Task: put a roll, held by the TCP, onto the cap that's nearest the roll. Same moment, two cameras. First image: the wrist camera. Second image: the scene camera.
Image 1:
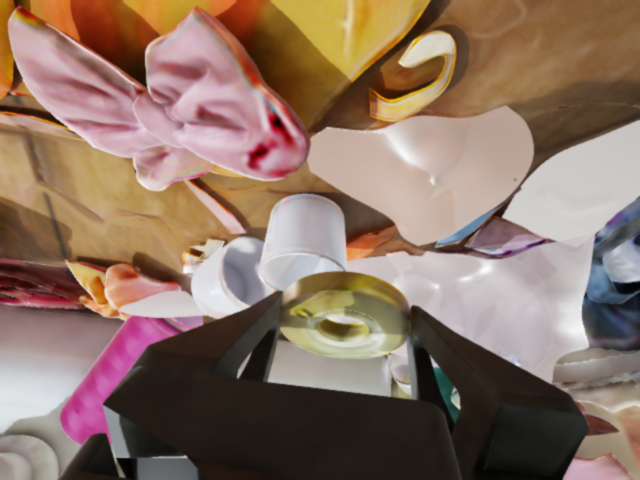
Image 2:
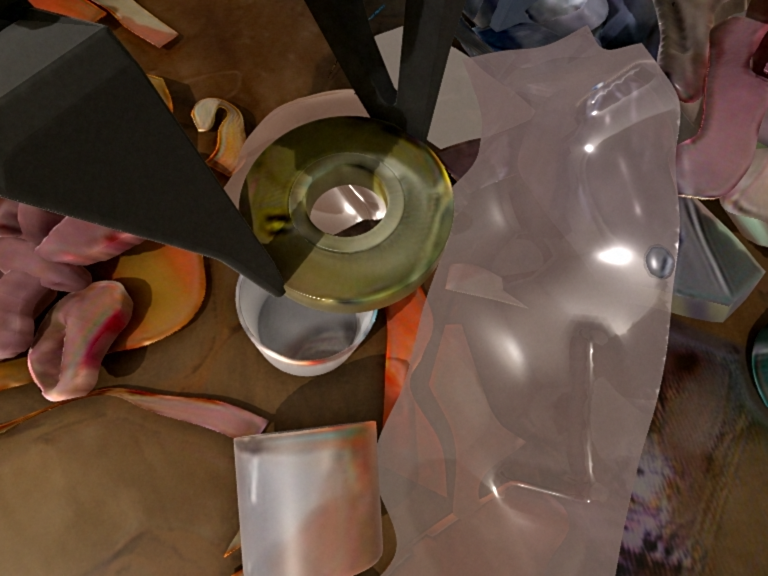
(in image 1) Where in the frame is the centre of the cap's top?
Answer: (303, 277)
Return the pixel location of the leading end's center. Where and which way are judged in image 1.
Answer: (344, 310)
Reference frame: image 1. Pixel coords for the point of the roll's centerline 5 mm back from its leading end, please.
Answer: (343, 320)
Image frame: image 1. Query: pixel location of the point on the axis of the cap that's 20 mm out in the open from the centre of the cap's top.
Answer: (300, 316)
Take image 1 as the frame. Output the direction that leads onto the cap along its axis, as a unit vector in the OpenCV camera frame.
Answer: [0.04, -0.82, 0.57]
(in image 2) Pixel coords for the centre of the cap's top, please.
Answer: (309, 293)
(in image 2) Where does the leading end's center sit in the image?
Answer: (348, 218)
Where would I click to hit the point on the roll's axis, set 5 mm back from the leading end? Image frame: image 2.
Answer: (347, 209)
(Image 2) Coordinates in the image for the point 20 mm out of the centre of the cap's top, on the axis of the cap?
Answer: (309, 270)
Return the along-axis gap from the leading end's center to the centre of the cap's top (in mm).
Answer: 17.7 mm
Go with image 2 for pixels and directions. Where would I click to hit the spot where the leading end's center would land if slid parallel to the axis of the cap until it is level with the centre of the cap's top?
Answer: (343, 244)
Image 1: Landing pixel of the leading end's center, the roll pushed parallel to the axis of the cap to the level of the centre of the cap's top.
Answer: (344, 276)
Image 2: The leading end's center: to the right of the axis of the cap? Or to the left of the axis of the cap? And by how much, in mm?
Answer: Right, 8.8 mm
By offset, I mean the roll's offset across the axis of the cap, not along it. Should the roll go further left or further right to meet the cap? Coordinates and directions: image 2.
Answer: left
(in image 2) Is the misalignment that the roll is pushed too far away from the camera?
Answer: Yes
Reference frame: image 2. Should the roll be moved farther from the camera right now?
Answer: No
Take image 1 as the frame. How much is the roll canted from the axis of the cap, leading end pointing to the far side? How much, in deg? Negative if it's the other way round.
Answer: 8
